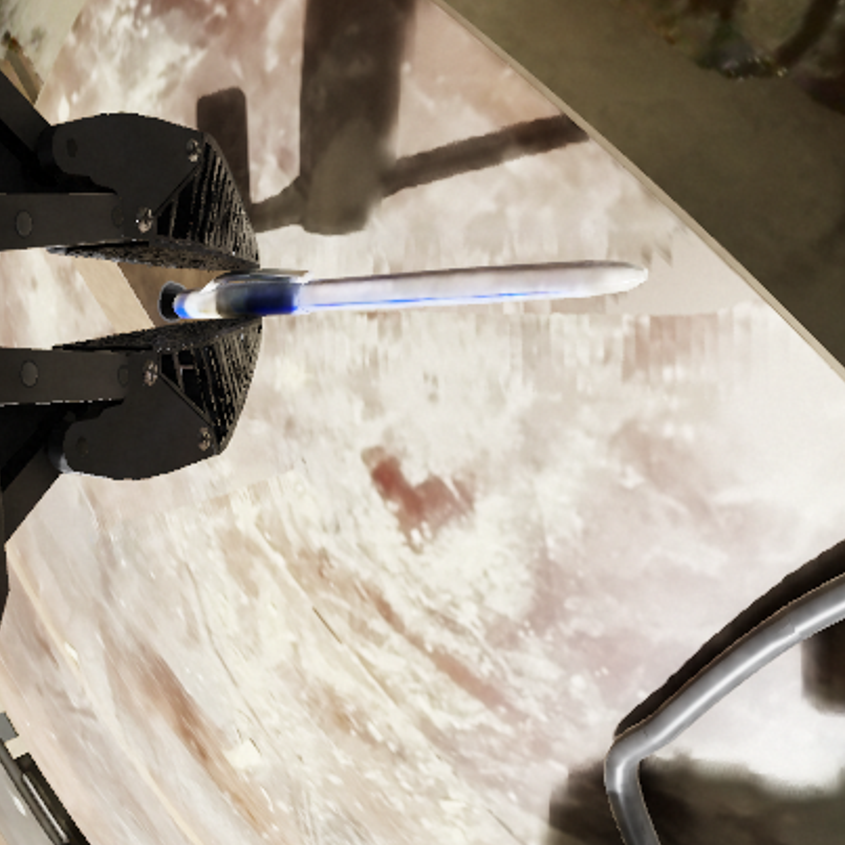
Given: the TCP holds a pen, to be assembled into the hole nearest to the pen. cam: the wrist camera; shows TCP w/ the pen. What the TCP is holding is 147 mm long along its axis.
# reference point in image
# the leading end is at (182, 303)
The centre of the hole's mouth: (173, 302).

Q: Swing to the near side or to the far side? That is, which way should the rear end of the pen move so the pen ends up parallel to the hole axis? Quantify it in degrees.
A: 7° to the far side

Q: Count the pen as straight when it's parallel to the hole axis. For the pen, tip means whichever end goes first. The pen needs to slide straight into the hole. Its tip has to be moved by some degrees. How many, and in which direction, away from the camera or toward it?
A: 7 degrees, toward the camera.

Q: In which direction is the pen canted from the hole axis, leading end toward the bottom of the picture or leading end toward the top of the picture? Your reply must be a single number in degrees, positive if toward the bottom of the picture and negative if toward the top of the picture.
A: 0

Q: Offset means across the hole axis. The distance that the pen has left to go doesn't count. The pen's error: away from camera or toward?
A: Away from the camera.

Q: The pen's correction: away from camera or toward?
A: Toward the camera.

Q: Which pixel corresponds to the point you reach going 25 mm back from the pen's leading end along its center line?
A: (229, 300)

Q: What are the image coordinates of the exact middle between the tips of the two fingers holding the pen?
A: (246, 293)

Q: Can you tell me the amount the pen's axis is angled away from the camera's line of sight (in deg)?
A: 32

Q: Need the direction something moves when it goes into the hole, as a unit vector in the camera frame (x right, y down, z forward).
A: [-0.89, 0.04, 0.45]

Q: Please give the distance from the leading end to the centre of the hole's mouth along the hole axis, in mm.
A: 1.5

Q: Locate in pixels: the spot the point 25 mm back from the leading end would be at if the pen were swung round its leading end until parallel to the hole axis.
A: (238, 301)

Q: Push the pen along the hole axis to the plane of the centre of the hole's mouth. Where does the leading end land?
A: (179, 303)
